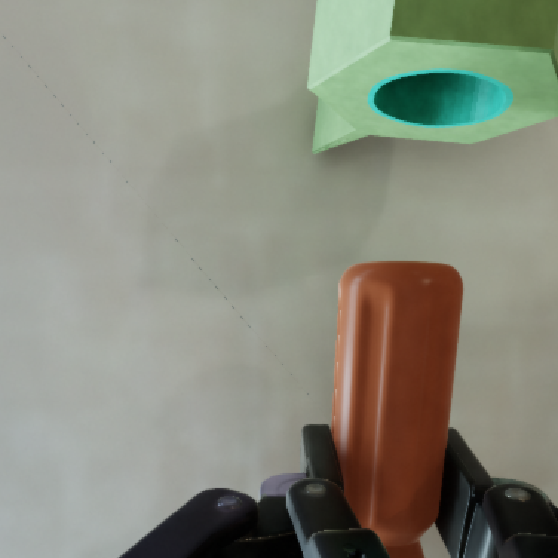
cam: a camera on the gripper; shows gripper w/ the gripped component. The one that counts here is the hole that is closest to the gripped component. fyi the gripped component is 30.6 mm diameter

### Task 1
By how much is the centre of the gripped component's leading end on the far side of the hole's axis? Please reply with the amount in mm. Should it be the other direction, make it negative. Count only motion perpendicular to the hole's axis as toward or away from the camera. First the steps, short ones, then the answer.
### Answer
Leading end at [401, 264], hole at [437, 101]
Gap along the axis ≈ 40.8 mm
Pushed straight in, it lands at [427, 84]
Its miss has a component of 16.5 px towards the camera
Scale that way ≈ 1.76 px/mm
Offset = 16.5 / 1.76 = 9.4 mm
So: -9.4

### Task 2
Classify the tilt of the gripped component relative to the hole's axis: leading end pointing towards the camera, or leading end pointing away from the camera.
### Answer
Towards

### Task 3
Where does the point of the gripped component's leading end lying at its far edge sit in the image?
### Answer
[400, 269]

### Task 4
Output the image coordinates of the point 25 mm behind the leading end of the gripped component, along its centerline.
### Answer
[393, 366]

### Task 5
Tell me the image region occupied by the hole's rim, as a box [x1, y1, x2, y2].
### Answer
[373, 72, 505, 125]

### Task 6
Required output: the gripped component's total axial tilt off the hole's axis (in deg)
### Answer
5
